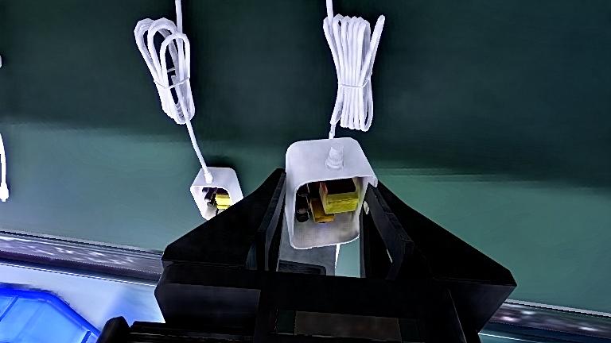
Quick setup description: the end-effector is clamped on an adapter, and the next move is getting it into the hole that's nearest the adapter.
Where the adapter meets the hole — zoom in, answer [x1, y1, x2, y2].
[190, 63, 470, 343]
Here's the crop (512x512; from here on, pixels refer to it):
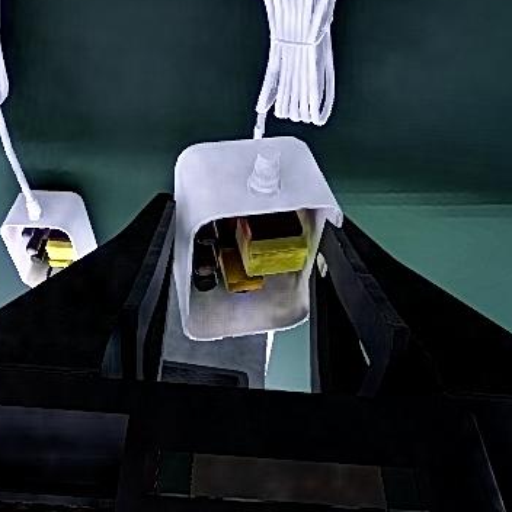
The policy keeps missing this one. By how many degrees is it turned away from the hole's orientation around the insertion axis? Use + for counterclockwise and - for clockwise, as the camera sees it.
18°
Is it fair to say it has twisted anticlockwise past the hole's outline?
Yes
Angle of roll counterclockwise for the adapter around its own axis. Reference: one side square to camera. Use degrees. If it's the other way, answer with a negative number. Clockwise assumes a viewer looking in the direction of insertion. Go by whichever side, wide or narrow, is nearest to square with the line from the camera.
21
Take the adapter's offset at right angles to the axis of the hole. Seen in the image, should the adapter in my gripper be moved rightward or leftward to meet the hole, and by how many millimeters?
Leftward, 11 mm
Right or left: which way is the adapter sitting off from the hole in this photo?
right
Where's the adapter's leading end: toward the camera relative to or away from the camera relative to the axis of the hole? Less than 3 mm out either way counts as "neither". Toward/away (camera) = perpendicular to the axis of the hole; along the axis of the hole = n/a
neither
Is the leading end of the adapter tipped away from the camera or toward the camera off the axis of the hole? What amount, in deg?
2° away
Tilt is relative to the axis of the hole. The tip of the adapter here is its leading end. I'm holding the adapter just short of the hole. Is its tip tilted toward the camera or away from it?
Away from the camera.
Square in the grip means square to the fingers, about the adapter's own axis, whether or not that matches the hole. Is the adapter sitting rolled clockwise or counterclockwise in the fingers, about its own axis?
counterclockwise
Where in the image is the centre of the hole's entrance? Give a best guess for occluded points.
[187, 403]
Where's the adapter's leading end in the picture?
[236, 298]
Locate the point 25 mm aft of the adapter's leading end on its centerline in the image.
[246, 239]
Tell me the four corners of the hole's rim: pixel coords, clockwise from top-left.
[143, 362], [242, 376], [236, 448], [128, 432]
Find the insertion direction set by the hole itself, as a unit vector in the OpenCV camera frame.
[-0.07, 0.72, 0.69]
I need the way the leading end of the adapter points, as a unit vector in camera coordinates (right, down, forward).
[-0.07, 0.70, 0.71]
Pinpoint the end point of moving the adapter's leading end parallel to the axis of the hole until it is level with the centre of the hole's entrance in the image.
[218, 408]
